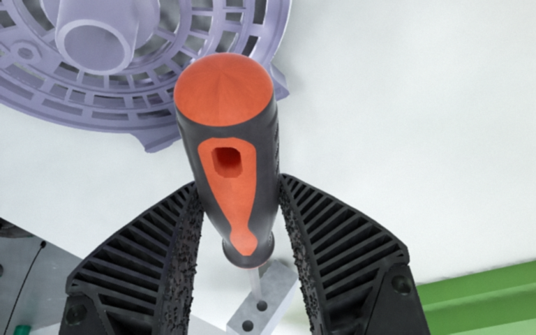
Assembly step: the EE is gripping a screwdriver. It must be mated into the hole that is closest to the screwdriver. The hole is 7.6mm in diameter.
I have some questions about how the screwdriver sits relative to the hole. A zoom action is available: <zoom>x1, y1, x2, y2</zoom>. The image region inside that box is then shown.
<zoom>200, 235, 300, 335</zoom>
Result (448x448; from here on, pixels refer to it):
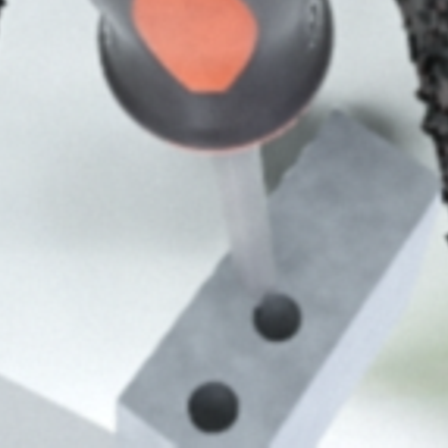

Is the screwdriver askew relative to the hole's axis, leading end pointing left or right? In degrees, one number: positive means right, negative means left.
5

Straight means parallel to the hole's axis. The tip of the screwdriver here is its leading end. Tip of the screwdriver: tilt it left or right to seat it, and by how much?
Left by 5°

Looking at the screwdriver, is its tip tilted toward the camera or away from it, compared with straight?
away

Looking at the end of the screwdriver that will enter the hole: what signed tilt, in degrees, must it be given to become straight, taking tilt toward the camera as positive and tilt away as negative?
8°

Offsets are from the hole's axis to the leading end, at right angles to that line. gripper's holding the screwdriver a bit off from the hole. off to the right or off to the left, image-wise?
to the left

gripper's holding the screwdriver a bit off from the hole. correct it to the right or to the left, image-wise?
to the right

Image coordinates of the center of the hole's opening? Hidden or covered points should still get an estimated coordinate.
(277, 317)

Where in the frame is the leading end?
(259, 296)

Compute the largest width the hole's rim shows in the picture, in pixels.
50 px

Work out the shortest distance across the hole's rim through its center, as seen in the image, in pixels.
48 px

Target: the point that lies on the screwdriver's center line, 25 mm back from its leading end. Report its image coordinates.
(251, 247)

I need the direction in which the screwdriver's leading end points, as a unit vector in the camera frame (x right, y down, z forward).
[0.02, 0.57, 0.82]

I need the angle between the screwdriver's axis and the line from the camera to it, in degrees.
15 deg

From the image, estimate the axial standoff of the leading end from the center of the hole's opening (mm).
8.0 mm

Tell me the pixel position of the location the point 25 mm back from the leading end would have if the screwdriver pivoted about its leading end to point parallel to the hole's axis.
(270, 223)

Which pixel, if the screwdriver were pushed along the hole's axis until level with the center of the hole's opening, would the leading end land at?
(255, 318)
